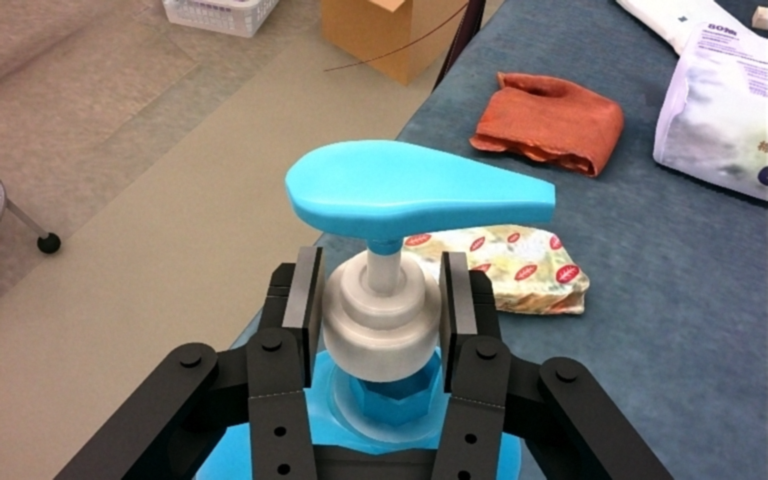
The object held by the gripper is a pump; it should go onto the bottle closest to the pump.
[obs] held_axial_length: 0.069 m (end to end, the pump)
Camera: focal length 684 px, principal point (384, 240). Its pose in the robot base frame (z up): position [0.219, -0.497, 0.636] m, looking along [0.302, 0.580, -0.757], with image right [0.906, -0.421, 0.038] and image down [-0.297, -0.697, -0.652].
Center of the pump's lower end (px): (380, 331)
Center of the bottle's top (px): (395, 362)
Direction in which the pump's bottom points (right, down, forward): [-0.03, 0.65, 0.76]
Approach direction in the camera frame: [-0.04, 0.65, 0.76]
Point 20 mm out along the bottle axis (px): (399, 328)
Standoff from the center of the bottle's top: 14.8 mm
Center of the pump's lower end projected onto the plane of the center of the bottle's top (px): (379, 356)

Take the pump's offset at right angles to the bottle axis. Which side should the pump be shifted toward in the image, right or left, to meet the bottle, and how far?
Right, 5.6 mm

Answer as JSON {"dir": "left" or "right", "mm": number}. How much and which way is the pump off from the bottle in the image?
{"dir": "left", "mm": 5.6}

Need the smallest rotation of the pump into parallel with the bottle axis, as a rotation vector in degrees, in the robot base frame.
[0, 1, 0]

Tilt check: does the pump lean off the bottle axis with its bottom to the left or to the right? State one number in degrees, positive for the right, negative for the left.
1

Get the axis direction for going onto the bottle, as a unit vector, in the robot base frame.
[0.00, 0.00, -1.00]

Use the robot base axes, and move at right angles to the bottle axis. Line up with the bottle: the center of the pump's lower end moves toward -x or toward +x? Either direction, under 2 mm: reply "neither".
+x

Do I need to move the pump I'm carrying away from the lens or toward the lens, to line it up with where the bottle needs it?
I need to move it toward the lens.
